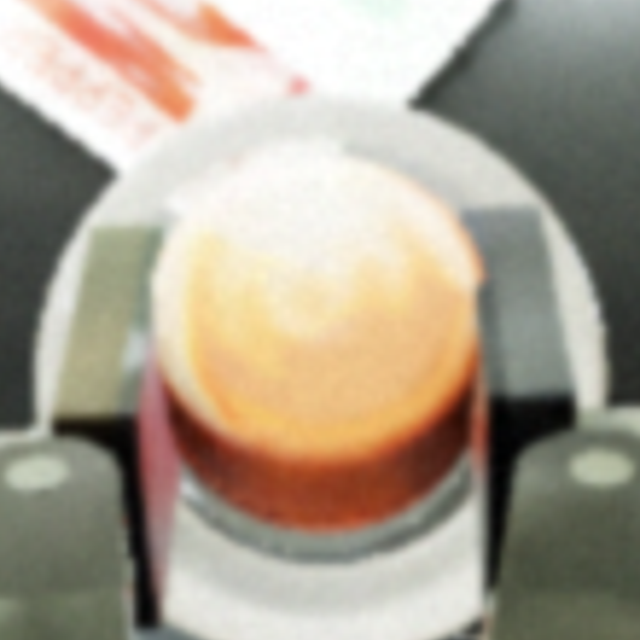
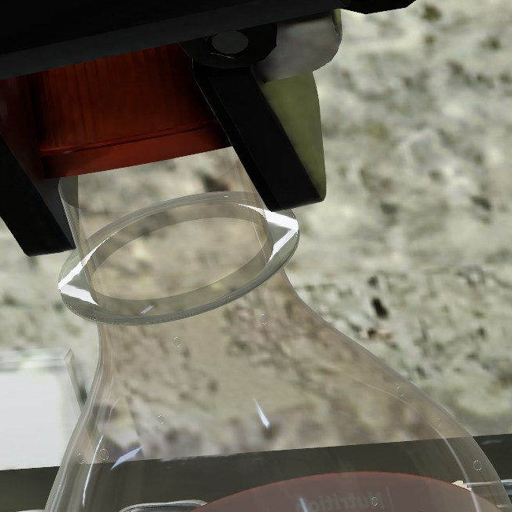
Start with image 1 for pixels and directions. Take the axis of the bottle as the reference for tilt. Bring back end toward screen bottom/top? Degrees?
Toward screen bottom, 23°
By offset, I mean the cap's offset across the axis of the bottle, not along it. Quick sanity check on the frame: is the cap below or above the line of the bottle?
Above
